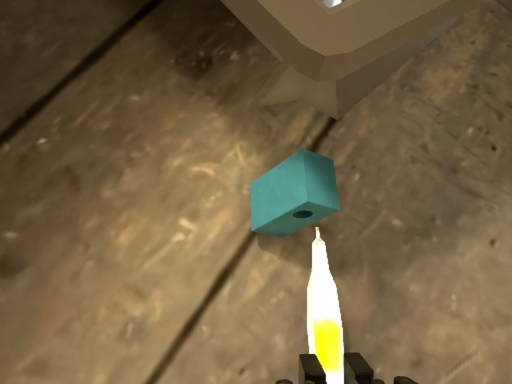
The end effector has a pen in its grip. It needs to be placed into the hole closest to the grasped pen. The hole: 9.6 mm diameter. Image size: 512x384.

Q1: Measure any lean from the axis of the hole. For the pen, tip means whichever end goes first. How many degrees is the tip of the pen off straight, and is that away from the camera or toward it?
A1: 6.2°, toward the camera

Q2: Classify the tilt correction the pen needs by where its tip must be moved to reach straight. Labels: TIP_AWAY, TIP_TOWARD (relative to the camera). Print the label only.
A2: TIP_AWAY

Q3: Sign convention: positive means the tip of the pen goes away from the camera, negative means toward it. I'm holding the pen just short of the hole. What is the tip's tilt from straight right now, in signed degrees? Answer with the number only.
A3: -6.2

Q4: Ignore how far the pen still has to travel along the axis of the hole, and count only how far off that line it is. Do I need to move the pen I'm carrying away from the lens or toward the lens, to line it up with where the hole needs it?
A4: I need to move it toward the lens.

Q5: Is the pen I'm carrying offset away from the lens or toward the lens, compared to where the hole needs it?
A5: It's offset away from the lens.

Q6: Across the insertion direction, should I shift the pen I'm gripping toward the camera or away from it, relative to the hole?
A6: I should shift it toward the camera.

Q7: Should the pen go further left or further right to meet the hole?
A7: left

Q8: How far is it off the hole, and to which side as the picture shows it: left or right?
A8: 6.4 mm to the right

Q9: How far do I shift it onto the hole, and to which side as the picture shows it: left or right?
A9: 6.4 mm to the left
